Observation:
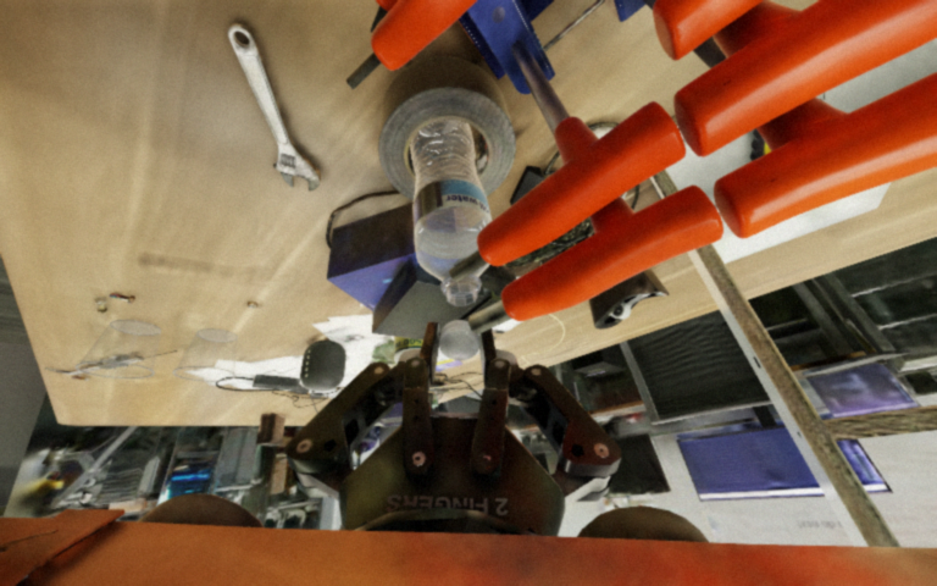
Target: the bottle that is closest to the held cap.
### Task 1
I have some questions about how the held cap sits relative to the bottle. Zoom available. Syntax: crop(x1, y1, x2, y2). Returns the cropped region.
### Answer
crop(410, 260, 540, 390)
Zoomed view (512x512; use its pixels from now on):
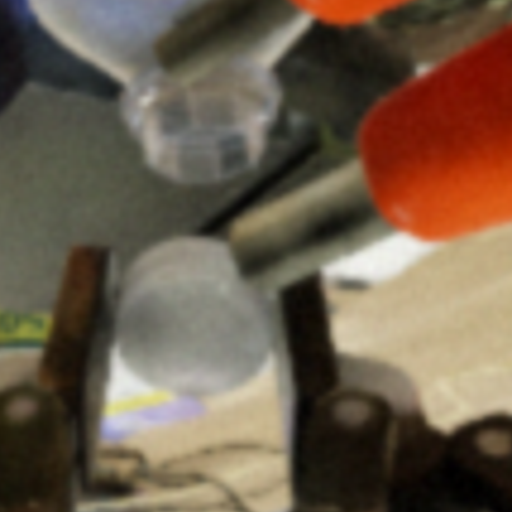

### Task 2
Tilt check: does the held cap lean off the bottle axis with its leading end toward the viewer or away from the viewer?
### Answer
Away

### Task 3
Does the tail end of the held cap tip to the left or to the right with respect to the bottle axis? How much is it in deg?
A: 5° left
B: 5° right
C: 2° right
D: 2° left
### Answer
A

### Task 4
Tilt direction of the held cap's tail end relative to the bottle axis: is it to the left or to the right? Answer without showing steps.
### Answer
Left
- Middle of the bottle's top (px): x=206, y=154
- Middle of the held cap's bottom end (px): x=195, y=299
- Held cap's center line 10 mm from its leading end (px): x=194, y=340
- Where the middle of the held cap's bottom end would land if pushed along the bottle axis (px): x=181, y=161
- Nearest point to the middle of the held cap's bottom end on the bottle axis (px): x=221, y=292
